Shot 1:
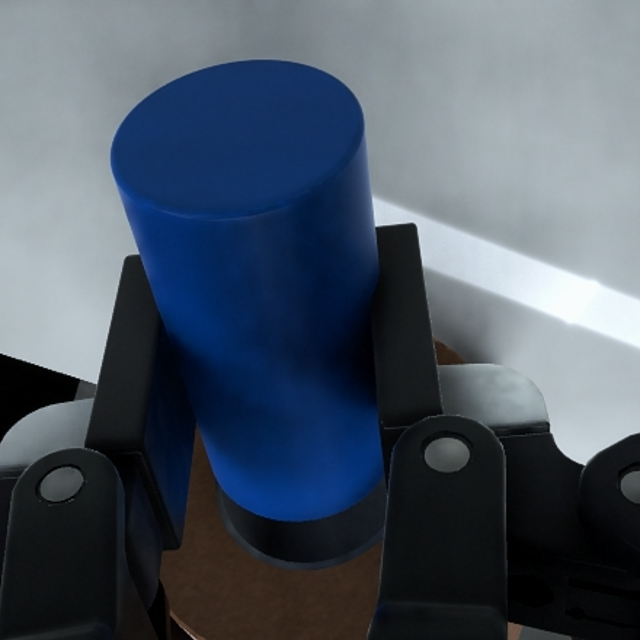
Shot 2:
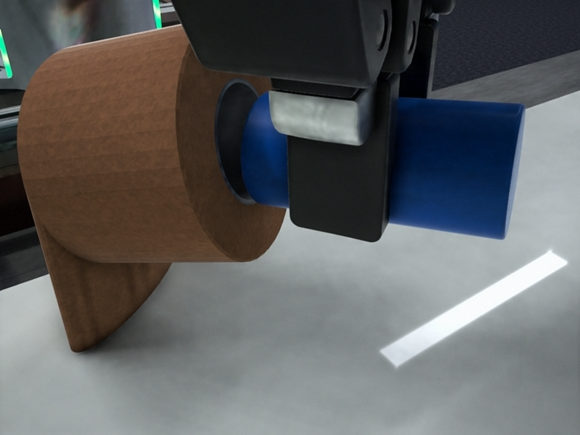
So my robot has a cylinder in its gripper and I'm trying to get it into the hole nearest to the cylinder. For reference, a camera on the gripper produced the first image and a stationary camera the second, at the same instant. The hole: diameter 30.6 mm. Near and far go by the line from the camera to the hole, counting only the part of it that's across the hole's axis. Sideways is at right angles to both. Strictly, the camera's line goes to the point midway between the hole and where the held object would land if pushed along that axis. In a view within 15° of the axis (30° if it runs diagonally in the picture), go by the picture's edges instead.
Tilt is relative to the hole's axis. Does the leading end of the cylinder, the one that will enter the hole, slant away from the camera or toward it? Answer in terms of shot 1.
toward
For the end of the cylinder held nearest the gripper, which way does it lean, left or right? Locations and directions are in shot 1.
right
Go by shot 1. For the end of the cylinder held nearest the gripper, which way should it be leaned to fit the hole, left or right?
left
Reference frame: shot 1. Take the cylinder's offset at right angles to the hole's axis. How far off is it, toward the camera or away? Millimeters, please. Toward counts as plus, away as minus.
-2 mm
